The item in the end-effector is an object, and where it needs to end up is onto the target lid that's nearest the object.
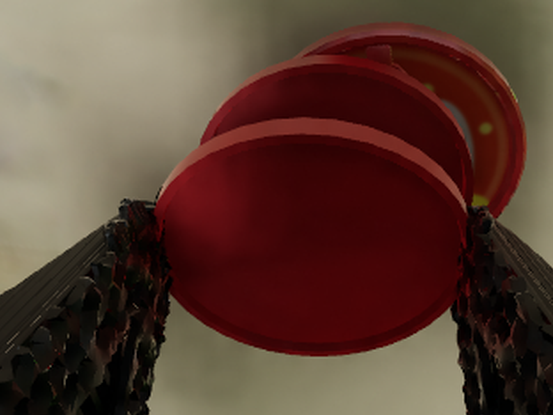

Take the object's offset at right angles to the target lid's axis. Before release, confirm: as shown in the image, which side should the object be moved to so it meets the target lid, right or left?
Right
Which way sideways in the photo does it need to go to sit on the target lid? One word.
right
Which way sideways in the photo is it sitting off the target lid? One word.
left
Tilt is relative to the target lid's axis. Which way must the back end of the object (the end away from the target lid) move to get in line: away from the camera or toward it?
Toward it
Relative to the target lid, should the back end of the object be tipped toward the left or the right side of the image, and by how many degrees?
Toward the left side, 4 degrees
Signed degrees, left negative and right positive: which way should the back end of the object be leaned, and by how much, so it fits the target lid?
-4°
